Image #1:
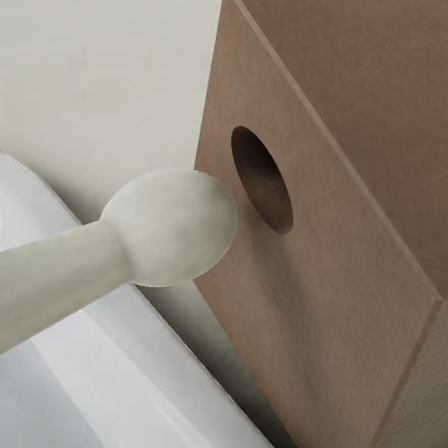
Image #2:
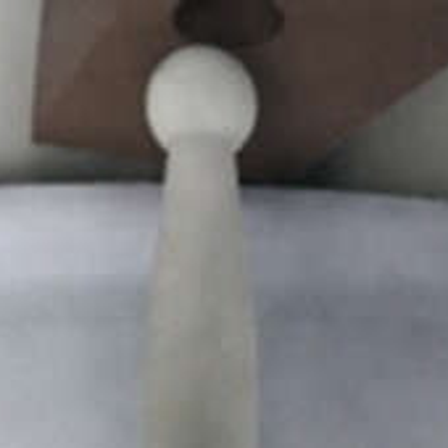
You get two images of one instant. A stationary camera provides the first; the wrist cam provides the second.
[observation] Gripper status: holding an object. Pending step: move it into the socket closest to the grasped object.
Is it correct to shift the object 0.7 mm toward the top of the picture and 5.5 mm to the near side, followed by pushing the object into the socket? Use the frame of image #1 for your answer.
Yes. It's already straight, so go ahead.
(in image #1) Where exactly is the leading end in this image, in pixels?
(231, 199)
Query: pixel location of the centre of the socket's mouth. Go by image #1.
(261, 180)
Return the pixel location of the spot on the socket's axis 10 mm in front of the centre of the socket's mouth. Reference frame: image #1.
(193, 210)
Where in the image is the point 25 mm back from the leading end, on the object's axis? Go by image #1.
(56, 276)
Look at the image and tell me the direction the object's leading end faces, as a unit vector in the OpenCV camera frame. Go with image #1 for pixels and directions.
[0.76, -0.38, 0.53]
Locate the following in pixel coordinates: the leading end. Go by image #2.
(201, 51)
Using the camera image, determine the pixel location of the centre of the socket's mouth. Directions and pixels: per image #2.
(228, 20)
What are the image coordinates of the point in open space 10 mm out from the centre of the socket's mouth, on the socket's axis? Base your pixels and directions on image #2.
(228, 75)
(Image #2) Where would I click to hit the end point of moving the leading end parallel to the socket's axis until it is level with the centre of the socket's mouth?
(202, 35)
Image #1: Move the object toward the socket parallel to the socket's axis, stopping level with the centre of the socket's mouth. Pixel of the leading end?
(251, 190)
